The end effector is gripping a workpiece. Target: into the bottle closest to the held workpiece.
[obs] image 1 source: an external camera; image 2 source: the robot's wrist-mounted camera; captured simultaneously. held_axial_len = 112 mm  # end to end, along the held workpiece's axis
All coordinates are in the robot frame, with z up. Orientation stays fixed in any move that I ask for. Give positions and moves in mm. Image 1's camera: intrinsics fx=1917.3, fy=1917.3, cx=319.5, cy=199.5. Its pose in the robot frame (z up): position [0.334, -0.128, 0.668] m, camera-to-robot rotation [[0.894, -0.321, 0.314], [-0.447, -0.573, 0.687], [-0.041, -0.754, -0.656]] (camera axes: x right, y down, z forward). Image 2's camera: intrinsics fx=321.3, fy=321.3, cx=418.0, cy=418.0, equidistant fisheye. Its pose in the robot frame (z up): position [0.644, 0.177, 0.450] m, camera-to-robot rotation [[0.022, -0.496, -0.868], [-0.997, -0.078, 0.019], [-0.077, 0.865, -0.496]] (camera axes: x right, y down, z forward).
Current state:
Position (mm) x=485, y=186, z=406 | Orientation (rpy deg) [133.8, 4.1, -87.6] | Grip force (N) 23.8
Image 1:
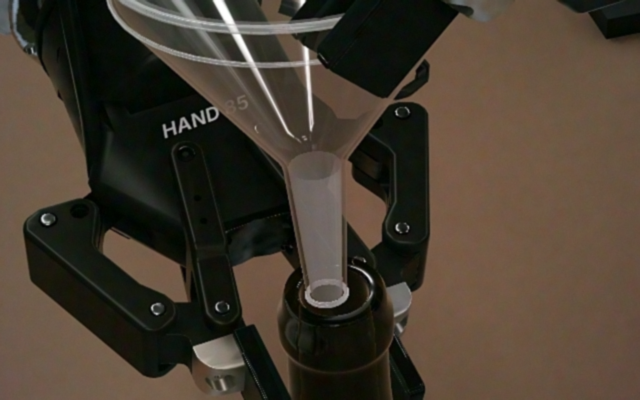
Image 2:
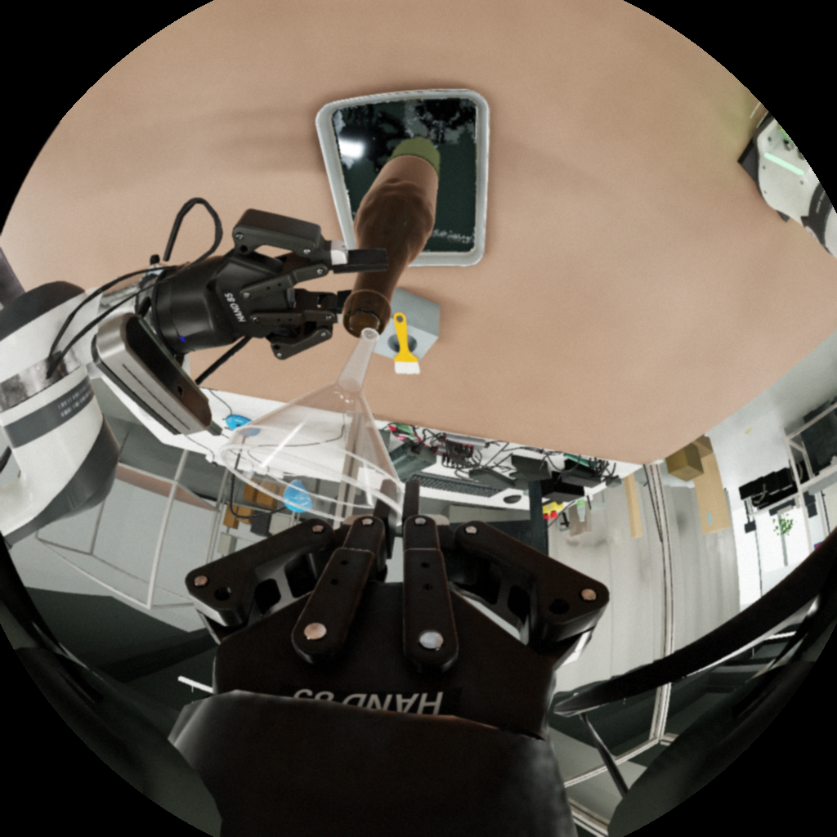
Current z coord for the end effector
406 mm
